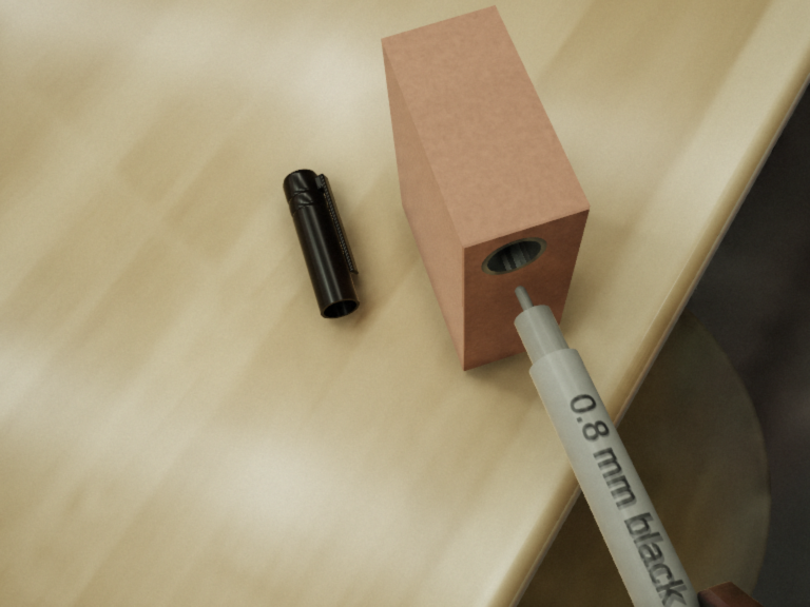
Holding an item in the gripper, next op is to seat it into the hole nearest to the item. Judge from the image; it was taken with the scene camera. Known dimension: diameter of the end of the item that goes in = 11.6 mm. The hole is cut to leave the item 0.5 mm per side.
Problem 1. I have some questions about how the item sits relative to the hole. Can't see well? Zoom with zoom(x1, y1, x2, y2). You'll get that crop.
zoom(300, 200, 600, 500)
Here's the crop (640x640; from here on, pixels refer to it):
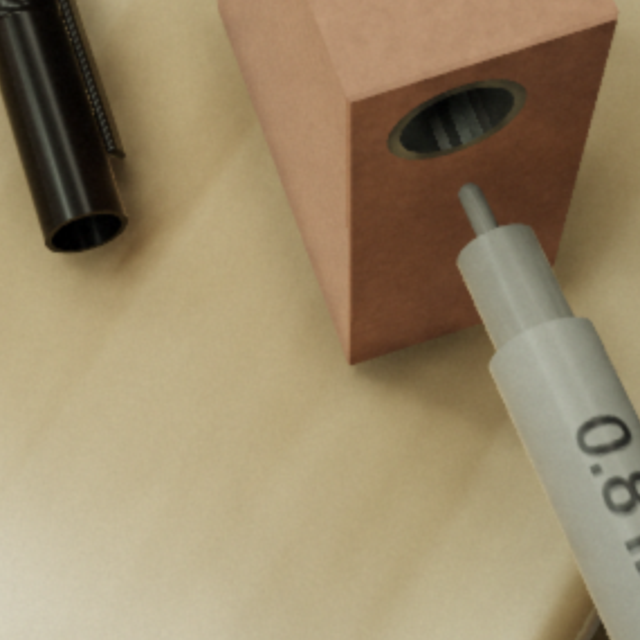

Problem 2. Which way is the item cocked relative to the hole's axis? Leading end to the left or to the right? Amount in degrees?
left, 2°

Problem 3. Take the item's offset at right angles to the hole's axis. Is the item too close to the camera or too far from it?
Too far

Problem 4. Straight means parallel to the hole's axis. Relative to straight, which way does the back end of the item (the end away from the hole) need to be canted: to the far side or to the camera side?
Far side

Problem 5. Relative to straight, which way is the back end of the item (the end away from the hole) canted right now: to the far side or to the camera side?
Camera side

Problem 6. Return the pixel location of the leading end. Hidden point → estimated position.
(466,185)

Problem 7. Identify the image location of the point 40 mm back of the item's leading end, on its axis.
(620,514)

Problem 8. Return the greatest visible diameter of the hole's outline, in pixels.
122 px

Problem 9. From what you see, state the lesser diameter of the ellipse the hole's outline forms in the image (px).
49 px

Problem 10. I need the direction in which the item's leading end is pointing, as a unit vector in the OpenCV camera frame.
[-0.32, -0.82, 0.49]

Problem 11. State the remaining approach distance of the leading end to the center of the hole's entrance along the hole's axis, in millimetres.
3 mm

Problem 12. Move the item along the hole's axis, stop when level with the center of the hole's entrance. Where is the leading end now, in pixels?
(455,160)
